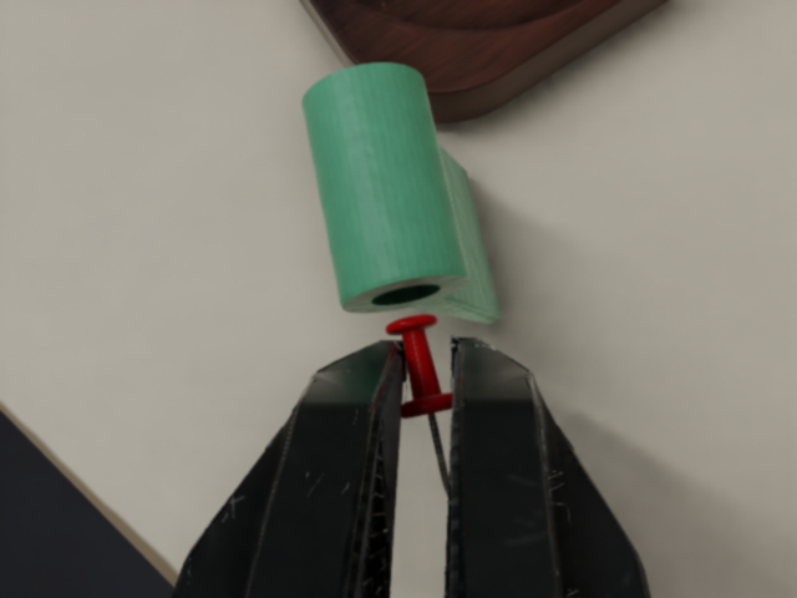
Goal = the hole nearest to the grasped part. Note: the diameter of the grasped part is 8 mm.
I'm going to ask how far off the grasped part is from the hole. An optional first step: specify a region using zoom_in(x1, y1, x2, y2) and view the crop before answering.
zoom_in(210, 220, 580, 590)
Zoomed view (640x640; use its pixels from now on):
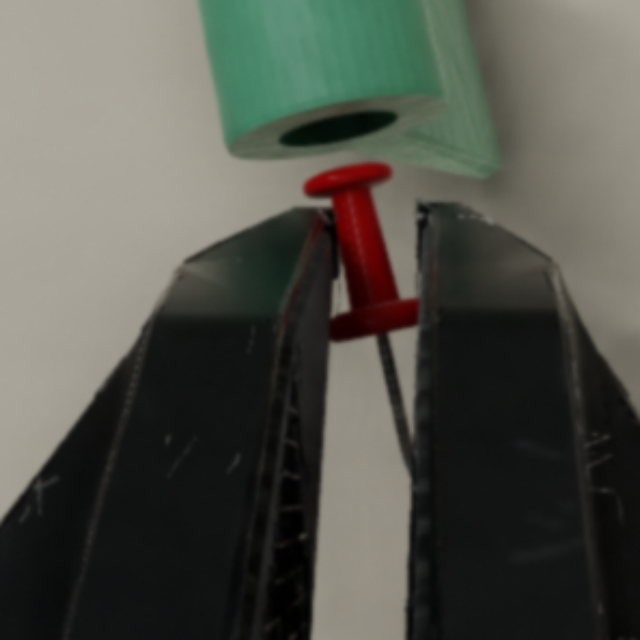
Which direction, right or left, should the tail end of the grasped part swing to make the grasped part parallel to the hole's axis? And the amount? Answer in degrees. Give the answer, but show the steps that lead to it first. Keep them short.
Leading end at (344, 166)
20 mm back along its center line: (403, 430)
If it were straight, that would be at (401, 432)
The difference has a component of 2.0 px right
At about 13.71 px/mm, that's 2.0 / 13.71 = 0.1 mm
Its tail end leans asin(0.1 / 20) = 0° that way
Answer: 0°
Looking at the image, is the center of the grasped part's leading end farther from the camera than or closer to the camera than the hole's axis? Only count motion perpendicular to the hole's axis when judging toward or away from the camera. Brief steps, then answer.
Leading end at (344, 166), hole at (338, 129)
Gap along the axis ≈ 3.4 mm
Pushed straight in, it lands at (335, 123)
Its miss has a component of 6.5 px closer to the camera
Scale that way ≈ 2.78 px/mm
Offset = 6.5 / 2.78 = 2.3 mm
Answer: Closer
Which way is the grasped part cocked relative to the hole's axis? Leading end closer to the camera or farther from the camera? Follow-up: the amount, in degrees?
4° closer
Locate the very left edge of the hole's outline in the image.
(278, 142)
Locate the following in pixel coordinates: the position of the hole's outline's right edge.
(398, 116)
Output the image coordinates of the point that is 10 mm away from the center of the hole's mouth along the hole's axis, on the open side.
(365, 254)
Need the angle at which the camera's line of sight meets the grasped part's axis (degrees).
83
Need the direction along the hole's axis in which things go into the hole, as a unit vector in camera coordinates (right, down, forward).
[-0.20, -0.96, 0.21]
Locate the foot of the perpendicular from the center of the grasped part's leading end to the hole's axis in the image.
(347, 171)
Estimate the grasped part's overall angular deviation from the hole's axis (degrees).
4
